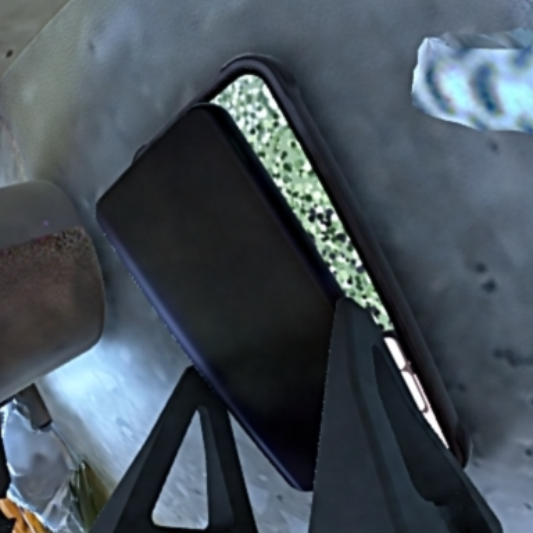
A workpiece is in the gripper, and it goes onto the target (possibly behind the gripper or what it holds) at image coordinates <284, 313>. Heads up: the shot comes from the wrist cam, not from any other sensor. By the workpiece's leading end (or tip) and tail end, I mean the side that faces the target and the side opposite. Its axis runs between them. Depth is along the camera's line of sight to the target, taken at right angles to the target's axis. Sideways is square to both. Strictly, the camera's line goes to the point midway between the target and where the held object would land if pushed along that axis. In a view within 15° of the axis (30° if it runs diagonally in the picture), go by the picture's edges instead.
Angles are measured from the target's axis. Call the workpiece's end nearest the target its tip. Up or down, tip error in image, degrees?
Up 8°

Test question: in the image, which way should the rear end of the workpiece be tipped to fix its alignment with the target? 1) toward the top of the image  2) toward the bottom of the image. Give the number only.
1

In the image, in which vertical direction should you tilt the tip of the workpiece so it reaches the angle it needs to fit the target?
Down

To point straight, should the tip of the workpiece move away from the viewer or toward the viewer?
toward

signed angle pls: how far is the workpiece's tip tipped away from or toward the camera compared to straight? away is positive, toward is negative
+5°

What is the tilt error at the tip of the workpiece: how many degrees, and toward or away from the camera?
5° away from the camera

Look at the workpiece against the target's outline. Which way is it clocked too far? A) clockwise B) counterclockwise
B
